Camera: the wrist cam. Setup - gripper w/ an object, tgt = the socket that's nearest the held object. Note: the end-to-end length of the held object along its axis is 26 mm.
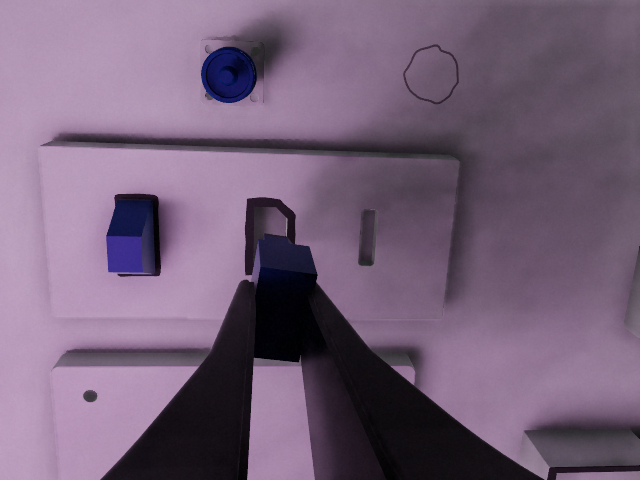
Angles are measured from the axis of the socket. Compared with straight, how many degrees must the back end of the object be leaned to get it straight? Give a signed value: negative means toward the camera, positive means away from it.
-4°
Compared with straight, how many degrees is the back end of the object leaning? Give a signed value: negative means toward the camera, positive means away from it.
+4°
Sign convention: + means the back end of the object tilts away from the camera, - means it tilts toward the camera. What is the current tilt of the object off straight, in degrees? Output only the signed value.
+4
